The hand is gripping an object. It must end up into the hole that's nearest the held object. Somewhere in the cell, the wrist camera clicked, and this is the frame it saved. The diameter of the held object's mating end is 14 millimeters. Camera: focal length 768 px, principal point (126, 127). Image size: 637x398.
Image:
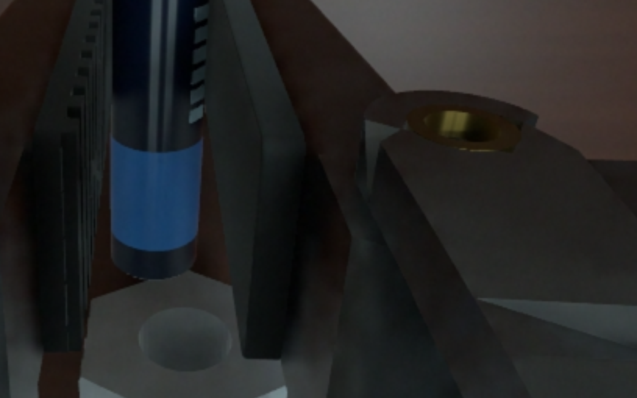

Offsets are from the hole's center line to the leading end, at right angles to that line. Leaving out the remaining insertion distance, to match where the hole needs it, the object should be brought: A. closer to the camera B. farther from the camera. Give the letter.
A
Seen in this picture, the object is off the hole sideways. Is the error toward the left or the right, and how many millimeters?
Toward the left, 5.3 mm
